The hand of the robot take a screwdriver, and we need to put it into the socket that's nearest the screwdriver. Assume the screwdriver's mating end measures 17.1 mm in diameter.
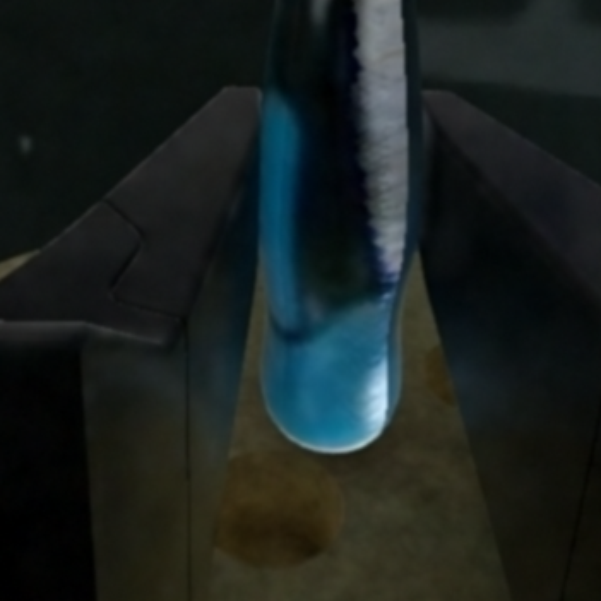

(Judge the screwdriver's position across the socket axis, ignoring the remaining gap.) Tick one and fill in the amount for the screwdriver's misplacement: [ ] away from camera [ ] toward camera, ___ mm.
Away from camera, 7.0 mm

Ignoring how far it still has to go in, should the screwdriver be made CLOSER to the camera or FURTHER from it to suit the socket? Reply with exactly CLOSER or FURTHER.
CLOSER

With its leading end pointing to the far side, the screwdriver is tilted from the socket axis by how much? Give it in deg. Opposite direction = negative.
4

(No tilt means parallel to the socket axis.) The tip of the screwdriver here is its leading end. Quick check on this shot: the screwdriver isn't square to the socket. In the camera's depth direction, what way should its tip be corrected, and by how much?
Toward the camera, 4°

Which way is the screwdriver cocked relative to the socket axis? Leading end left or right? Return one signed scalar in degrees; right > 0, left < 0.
-1

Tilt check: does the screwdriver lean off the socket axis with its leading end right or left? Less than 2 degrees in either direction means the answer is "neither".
neither
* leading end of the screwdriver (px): [328, 415]
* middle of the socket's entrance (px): [271, 503]
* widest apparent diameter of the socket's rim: 148 px
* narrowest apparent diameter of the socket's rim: 117 px
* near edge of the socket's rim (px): [267, 566]
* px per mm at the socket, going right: 8.3
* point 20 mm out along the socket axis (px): [271, 362]
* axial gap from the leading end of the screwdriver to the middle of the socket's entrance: 7.2 mm
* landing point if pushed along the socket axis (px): [327, 462]
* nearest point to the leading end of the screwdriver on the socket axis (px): [271, 454]
